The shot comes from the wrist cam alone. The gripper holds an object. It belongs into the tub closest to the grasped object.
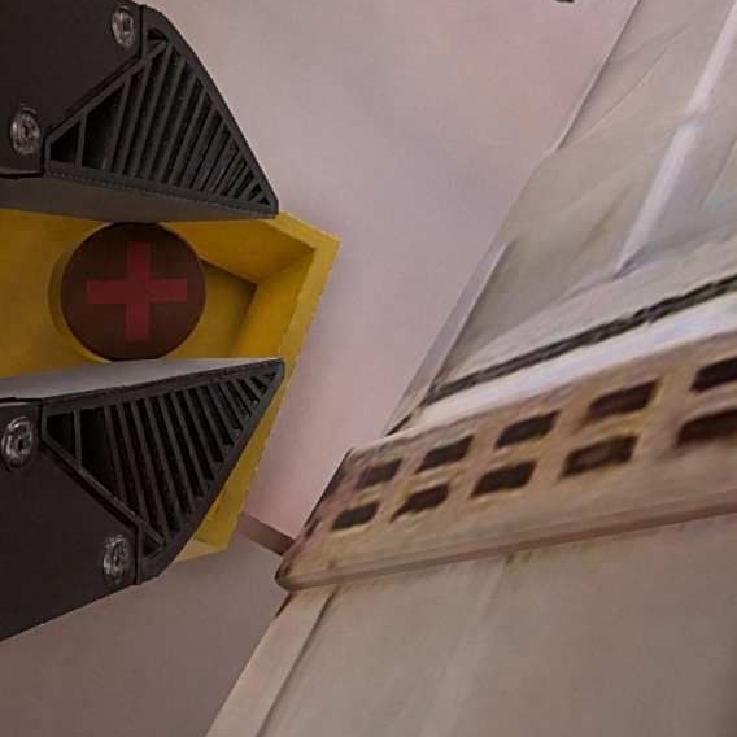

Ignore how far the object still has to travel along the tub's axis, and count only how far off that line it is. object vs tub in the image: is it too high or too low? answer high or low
high
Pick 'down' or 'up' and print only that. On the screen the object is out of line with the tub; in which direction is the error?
up
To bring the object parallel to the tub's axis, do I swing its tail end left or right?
Left
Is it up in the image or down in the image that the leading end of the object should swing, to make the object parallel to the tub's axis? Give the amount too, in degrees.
Down, 12°
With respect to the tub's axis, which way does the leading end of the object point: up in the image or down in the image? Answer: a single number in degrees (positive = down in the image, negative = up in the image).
-12
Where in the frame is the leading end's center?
(121, 292)
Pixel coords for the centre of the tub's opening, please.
(129, 315)
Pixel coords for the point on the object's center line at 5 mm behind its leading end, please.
(133, 291)
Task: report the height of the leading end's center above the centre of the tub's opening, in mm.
4 mm
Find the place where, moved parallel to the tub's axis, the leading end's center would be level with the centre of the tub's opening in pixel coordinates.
(113, 298)
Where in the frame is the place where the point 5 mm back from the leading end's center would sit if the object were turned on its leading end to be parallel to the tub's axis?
(132, 284)
